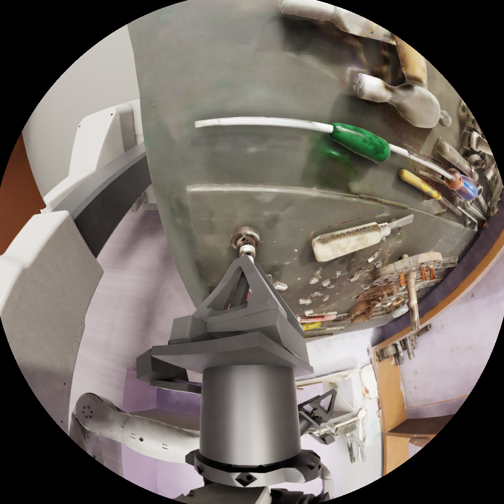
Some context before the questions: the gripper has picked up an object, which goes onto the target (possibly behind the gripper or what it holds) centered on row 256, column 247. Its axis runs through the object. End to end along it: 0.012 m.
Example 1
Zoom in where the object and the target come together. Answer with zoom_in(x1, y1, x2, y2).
zoom_in(210, 210, 310, 310)
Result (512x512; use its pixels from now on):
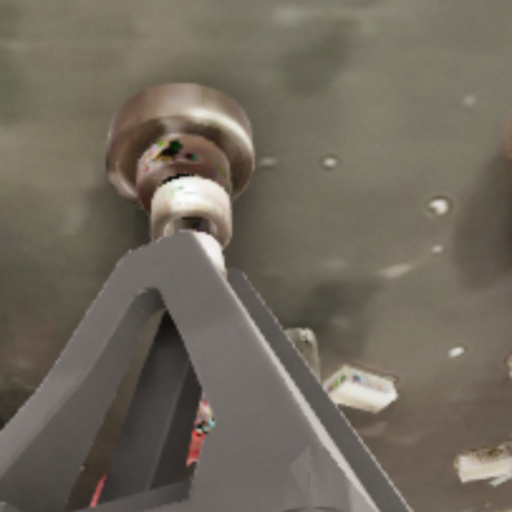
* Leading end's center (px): (191, 251)
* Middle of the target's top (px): (190, 236)
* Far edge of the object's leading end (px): (191, 273)
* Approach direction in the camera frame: [-0.03, -0.73, 0.68]
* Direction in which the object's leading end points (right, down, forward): [-0.08, -0.64, 0.76]
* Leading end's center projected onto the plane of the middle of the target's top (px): (190, 226)
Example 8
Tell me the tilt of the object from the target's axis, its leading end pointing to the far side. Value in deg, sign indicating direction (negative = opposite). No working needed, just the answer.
7
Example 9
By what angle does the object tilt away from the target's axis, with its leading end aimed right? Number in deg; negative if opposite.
-3
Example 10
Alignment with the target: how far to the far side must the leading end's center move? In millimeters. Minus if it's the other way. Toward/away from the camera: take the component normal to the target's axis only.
3
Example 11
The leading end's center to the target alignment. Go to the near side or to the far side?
Far side
